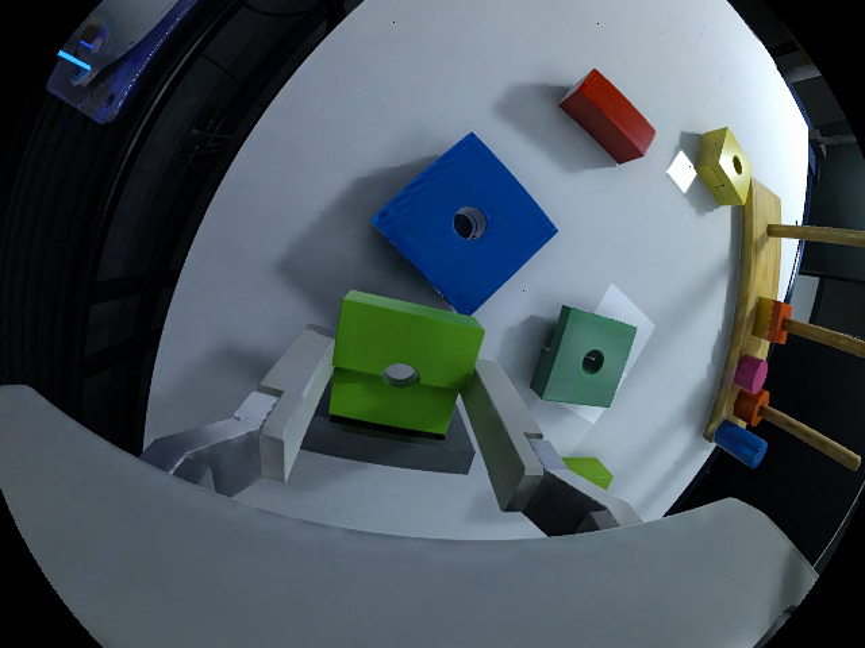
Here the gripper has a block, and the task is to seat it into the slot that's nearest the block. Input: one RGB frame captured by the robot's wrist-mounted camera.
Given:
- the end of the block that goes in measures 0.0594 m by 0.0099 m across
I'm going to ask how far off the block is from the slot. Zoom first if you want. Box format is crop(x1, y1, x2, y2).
crop(270, 300, 470, 500)
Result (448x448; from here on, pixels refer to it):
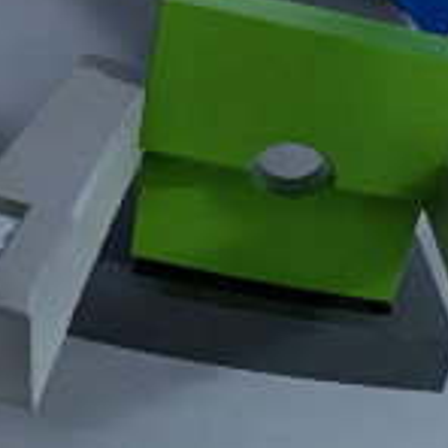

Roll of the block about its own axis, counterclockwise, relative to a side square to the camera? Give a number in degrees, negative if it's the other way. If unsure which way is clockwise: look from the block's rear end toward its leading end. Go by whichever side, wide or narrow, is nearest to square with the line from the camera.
5

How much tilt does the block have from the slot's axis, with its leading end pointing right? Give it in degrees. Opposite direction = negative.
-1

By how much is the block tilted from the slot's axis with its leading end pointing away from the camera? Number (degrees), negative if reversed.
4

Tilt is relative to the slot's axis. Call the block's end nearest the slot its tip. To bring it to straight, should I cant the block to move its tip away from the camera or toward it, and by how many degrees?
Tip toward the camera, 4°

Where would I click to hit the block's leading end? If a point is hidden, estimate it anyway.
x=263, y=269

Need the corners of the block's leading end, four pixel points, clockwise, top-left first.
x=137, y=232, x=387, y=278, x=392, y=302, x=129, y=255

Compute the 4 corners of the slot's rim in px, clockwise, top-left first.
x=136, y=250, x=386, y=292, x=392, y=316, x=128, y=272

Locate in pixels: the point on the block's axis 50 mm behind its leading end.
x=311, y=62

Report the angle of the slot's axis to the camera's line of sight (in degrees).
59 degrees

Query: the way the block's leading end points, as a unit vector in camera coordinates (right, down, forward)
[-0.24, 0.94, 0.25]

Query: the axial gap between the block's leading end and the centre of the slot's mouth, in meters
0.0042 m

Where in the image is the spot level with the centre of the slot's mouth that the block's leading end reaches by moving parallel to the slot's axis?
x=260, y=285

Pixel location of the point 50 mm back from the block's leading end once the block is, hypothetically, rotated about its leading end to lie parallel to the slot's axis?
x=305, y=56
